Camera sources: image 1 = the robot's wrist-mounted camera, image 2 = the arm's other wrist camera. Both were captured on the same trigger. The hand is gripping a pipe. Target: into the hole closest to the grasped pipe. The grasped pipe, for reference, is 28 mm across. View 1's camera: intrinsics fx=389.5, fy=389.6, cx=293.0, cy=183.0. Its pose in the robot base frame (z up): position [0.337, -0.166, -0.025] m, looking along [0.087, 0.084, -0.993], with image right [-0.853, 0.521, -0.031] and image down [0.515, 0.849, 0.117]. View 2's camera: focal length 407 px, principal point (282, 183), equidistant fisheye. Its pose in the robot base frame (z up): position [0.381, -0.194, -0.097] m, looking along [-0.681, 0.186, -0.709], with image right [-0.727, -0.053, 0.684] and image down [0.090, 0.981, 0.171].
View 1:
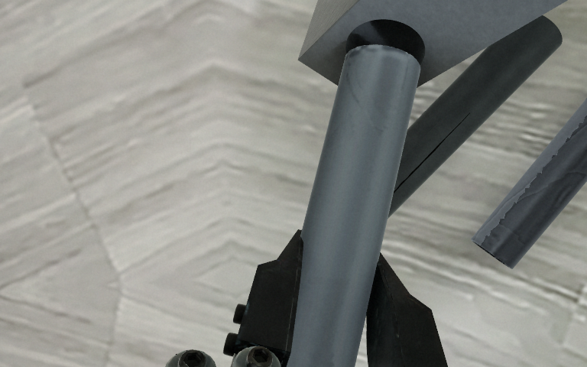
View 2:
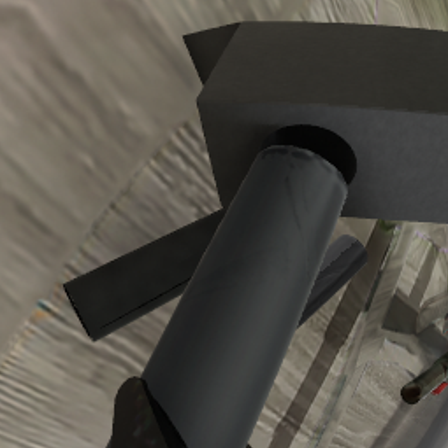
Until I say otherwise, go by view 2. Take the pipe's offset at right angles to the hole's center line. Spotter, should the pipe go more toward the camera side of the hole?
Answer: Yes

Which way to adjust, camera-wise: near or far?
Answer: Near.

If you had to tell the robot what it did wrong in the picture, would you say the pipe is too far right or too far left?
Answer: I'd say it's too far left.

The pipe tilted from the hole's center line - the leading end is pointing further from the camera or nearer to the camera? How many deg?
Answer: Nearer, 10°
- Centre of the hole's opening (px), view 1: (384, 51)
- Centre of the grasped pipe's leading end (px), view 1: (382, 64)
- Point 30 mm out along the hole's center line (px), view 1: (369, 116)
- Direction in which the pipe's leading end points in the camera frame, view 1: [0.25, -0.96, 0.14]
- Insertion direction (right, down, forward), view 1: [0.26, -0.88, 0.40]
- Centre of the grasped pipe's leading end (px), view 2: (300, 178)
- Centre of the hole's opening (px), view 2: (306, 164)
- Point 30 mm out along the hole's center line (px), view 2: (292, 248)
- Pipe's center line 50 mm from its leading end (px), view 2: (226, 341)
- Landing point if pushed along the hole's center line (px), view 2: (302, 167)
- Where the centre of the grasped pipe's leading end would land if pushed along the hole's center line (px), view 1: (384, 54)
